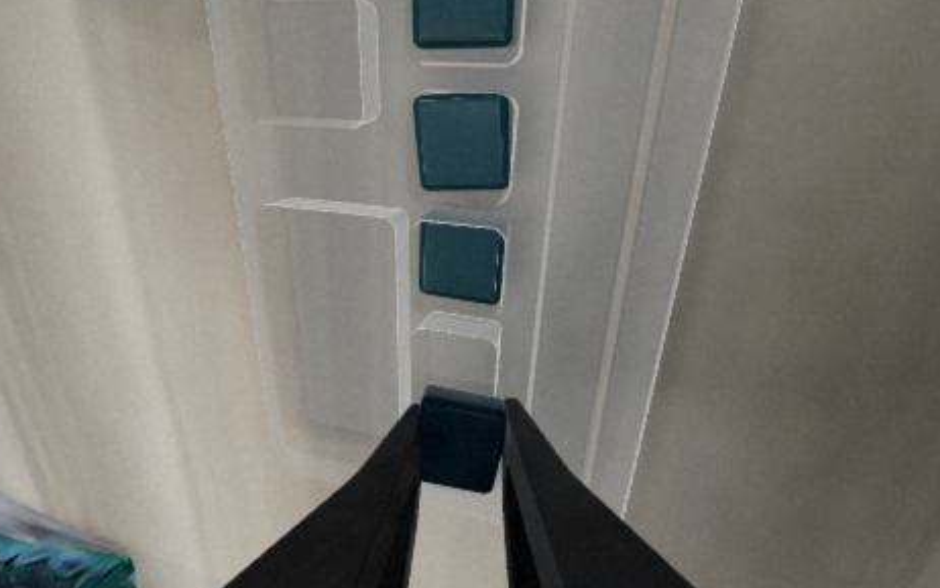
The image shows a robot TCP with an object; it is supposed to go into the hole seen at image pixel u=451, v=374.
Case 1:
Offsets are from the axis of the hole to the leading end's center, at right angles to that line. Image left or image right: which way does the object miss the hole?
Image right

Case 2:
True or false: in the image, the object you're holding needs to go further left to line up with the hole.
True

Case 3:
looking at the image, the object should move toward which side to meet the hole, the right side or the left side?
the left side

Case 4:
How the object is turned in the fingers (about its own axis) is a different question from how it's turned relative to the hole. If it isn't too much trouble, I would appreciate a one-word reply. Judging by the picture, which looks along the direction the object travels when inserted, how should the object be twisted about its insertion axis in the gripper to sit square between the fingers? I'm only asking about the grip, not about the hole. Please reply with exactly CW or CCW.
CCW

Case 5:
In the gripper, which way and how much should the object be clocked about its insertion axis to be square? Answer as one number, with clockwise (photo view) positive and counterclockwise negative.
-10°

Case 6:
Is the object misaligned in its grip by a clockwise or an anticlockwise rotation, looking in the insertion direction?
Clockwise

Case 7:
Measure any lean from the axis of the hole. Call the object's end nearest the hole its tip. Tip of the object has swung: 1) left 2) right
1

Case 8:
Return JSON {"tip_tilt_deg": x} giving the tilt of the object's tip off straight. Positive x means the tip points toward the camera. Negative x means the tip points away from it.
{"tip_tilt_deg": -17}

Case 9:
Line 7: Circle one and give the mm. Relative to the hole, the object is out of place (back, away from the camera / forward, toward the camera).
Back, away from the camera, 8.1 mm

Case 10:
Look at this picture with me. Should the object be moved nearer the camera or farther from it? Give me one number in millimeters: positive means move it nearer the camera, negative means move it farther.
+8.1 mm

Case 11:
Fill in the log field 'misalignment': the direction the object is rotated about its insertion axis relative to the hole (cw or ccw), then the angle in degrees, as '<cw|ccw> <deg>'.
cw 8

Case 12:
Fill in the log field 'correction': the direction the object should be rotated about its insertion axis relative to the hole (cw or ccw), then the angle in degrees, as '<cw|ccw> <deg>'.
ccw 8

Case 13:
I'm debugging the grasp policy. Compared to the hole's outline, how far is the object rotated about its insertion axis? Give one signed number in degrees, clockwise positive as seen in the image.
8°
